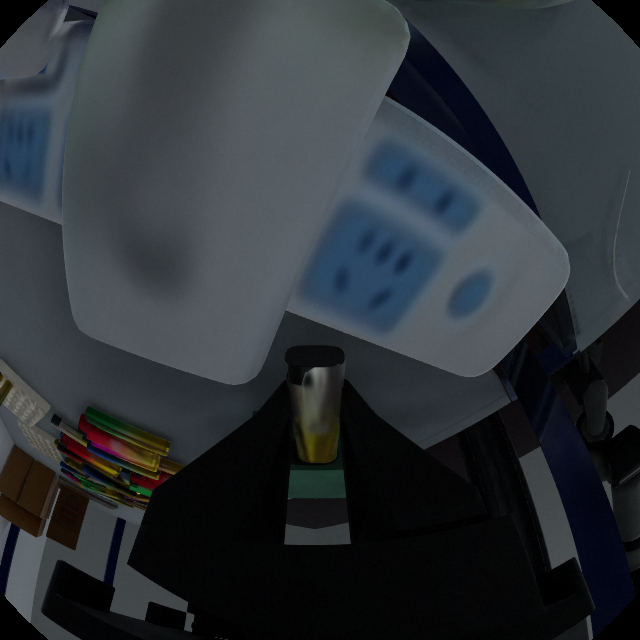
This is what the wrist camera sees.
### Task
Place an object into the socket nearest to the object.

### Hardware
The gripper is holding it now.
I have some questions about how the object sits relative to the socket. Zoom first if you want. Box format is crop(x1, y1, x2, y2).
crop(230, 350, 380, 500)
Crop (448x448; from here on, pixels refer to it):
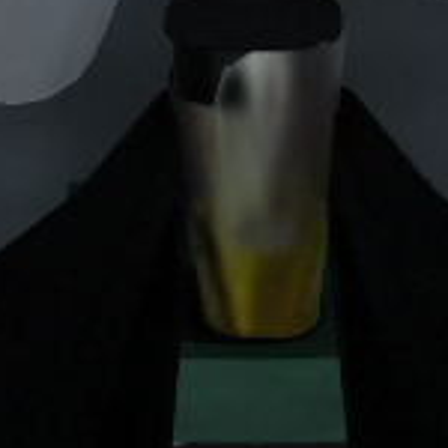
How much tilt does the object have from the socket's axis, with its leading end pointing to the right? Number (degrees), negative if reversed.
-1.1
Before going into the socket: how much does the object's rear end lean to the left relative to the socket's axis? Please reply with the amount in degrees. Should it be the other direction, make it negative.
-1.1
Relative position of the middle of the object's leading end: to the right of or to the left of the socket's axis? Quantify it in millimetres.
3.5 mm right
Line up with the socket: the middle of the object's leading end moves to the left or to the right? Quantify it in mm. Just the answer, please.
3.5 mm left
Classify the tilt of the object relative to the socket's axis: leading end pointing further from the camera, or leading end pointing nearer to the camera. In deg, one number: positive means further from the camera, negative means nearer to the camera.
0.5
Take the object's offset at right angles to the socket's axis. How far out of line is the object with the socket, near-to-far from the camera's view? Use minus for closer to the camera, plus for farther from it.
-4.2 mm
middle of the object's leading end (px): (261, 315)
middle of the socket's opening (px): (241, 303)
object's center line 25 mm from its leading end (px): (259, 252)
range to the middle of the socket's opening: 16.9 cm
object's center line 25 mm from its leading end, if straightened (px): (256, 252)
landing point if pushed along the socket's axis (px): (261, 320)
